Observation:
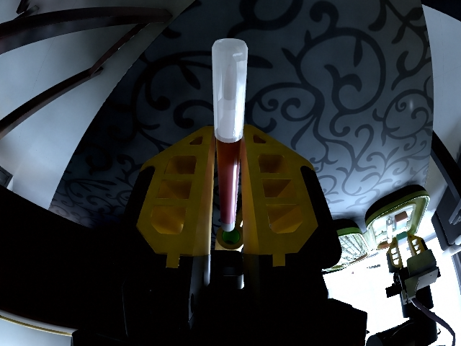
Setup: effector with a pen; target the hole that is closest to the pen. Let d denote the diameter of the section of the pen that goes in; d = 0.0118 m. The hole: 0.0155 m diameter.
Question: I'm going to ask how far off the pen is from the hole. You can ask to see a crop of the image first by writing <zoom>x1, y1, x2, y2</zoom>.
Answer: <zoom>180, 170, 280, 270</zoom>
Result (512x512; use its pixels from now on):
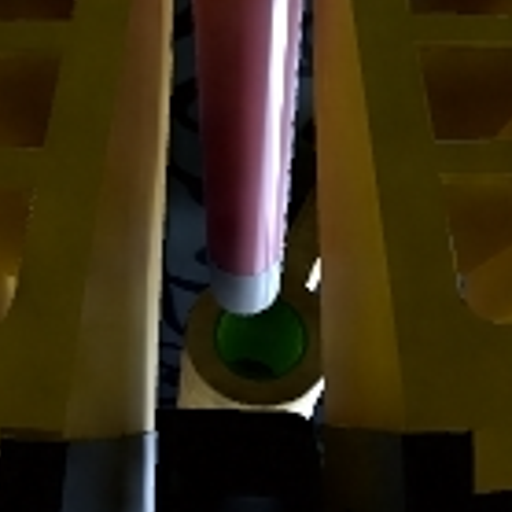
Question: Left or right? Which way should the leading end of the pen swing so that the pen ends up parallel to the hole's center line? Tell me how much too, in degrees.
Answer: Left, 4 deg
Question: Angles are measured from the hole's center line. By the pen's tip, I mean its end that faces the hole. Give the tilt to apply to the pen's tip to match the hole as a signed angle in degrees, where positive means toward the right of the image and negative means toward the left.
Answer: -4°
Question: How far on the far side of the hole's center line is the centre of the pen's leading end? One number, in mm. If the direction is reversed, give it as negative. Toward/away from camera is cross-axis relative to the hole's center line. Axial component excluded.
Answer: -1.0
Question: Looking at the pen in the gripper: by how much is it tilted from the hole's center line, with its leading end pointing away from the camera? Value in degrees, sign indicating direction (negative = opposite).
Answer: 1
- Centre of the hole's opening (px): (260, 336)
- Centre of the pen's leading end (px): (244, 285)
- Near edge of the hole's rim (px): (252, 375)
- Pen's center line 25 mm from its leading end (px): (245, 214)
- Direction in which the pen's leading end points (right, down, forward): [-0.01, 0.62, 0.78]
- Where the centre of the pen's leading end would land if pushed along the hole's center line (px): (234, 336)
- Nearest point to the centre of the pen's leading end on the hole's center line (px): (273, 286)
